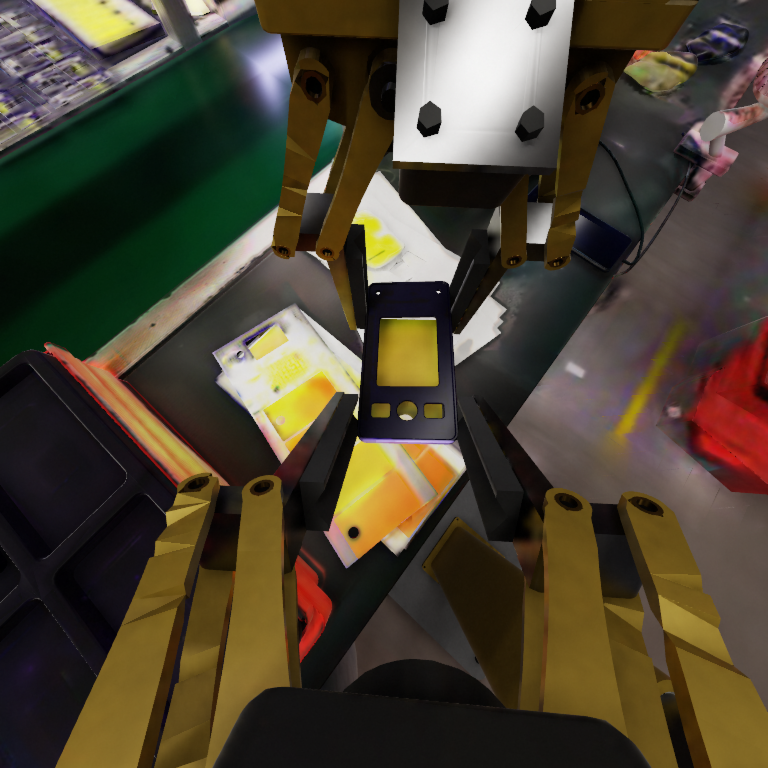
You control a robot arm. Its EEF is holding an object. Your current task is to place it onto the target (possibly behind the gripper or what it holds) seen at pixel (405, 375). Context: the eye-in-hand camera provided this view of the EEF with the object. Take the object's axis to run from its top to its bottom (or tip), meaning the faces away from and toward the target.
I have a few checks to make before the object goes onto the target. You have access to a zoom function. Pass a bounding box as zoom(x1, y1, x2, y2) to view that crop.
zoom(250, 200, 570, 520)
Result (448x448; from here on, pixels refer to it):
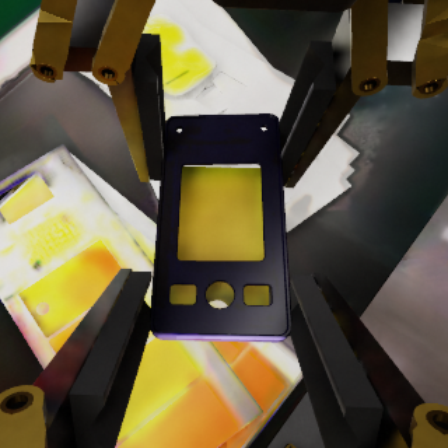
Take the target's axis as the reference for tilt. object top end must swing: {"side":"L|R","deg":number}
{"side":"R","deg":6}
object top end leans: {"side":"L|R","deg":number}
{"side":"L","deg":6}
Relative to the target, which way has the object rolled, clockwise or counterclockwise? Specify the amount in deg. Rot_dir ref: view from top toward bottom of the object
0°
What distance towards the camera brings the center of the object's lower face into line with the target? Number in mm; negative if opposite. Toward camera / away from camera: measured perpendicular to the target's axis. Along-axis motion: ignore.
7.9
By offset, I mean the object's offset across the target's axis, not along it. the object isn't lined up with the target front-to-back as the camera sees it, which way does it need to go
forward, toward the camera
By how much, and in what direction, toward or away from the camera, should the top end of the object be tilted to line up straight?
4° toward the camera
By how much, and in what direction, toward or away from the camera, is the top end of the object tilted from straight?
4° away from the camera
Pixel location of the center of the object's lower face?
(220, 219)
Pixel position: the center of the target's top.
(217, 246)
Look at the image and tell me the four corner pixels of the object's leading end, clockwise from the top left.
(166, 123), (277, 122), (290, 343), (150, 340)
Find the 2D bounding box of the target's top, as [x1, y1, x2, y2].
[162, 165, 271, 338]
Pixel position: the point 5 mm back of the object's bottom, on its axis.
(220, 214)
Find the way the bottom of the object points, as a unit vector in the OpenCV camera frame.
[0.07, 0.38, 0.92]
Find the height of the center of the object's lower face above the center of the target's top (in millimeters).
11.6 mm
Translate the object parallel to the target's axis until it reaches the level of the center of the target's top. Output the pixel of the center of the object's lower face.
(218, 229)
